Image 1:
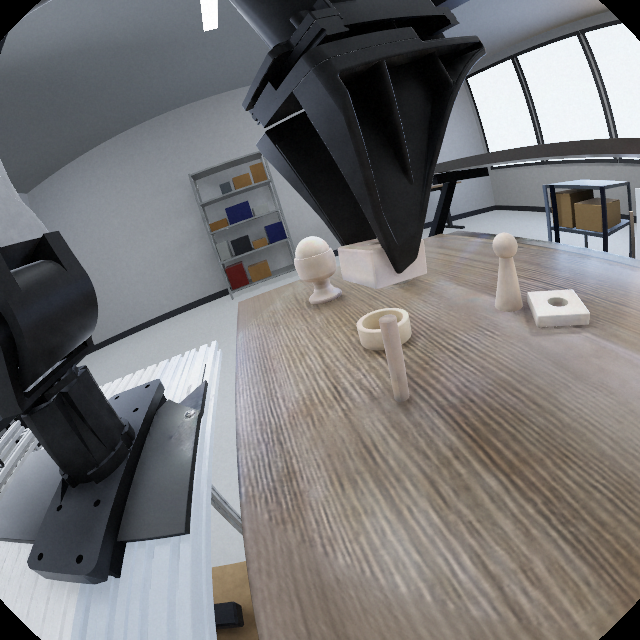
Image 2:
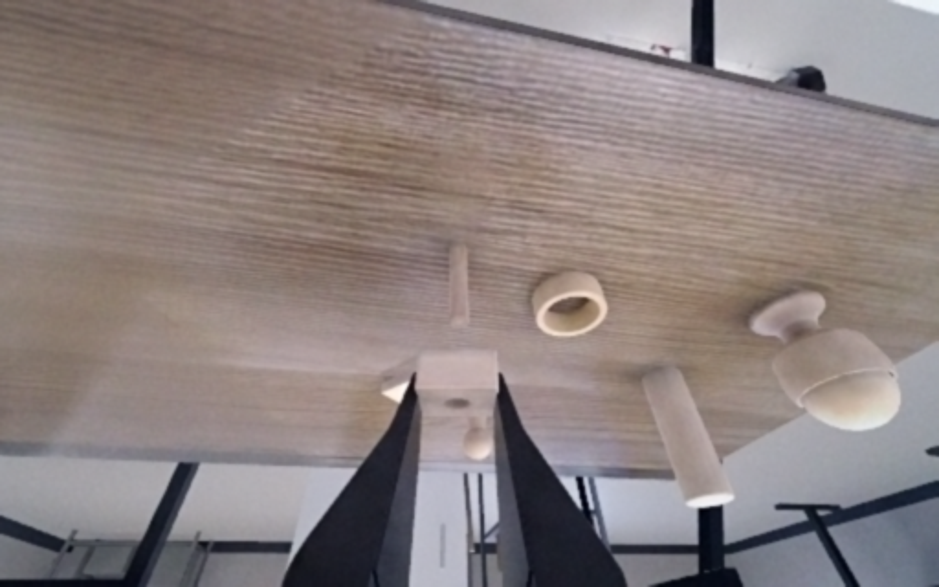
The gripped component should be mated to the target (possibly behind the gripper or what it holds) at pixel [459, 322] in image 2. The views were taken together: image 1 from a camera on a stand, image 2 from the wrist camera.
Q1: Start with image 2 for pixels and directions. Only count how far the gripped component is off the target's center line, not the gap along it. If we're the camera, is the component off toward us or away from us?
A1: away from us
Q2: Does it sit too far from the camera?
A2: Yes.
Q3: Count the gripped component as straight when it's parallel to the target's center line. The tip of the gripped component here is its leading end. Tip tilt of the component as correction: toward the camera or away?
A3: As correction, the tip should be tilted 6° away from the camera.
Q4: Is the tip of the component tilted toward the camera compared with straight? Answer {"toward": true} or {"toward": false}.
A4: {"toward": true}
